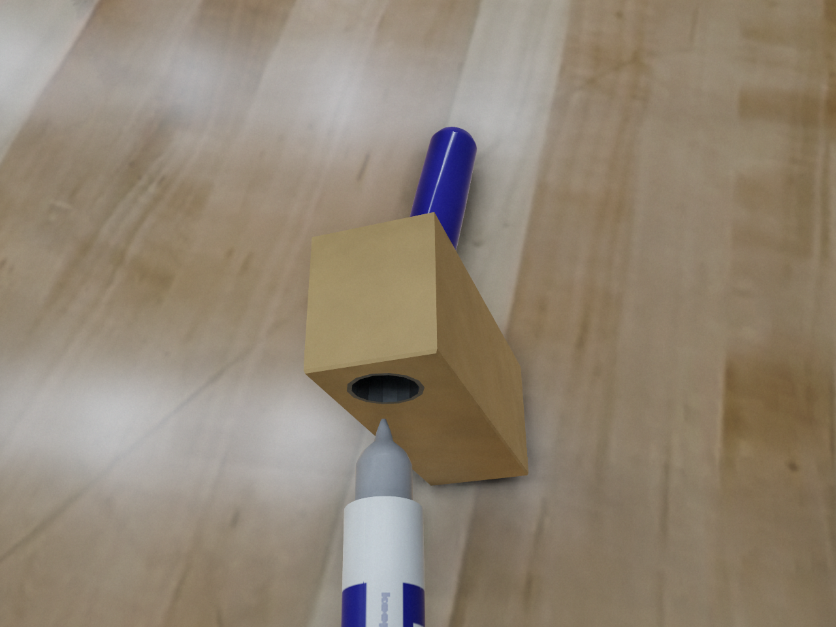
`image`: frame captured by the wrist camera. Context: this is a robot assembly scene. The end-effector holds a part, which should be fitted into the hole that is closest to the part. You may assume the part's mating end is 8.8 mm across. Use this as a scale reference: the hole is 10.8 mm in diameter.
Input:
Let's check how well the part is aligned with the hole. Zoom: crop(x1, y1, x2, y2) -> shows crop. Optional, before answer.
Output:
crop(130, 247, 510, 627)
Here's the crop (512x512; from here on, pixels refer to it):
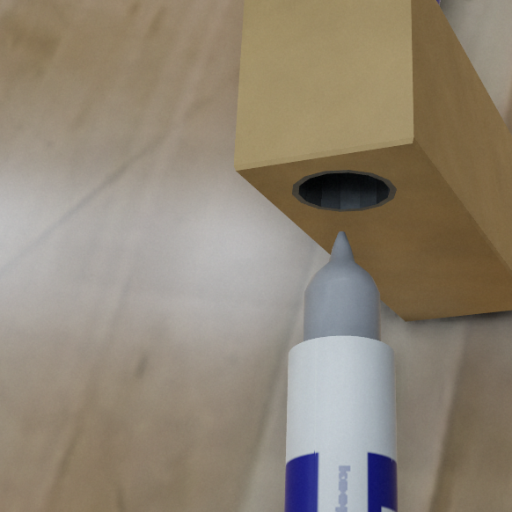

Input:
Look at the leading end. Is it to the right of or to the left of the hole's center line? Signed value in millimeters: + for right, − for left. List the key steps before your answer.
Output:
Leading end at [341, 232], hole at [344, 191]
Gap along the axis ≈ 3.8 mm
Pushed straight in, it lands at [342, 202]
Its miss has a component of 2.0 px left
Scale that way ≈ 8.48 px/mm
Offset = 2.0 / 8.48 = 0.2 mm
Answer: -0.2

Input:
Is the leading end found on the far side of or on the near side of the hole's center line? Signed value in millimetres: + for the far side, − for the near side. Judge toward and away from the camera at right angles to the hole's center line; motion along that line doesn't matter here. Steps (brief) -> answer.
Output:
Leading end at [341, 232], hole at [344, 191]
Gap along the axis ≈ 3.8 mm
Pushed straight in, it lands at [342, 202]
Its miss has a component of 11.2 px to the far side
Scale that way ≈ 3.33 px/mm
Offset = 11.2 / 3.33 = 3.4 mm
Answer: 3.4

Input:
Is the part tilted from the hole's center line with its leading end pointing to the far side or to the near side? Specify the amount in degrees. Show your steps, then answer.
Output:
If it were straight, the part would be seen about 69° from end-on
It's seen about 64° from end-on
Its back end leans 69 - 64 = 5° to the near side, so its leading end points to the far side
Answer: Far side, 5°

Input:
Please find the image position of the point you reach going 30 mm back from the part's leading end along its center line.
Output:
[341, 496]

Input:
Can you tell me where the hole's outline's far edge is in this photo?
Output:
[343, 209]

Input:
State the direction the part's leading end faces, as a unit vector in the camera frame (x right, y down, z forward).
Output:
[-0.02, -0.84, 0.55]
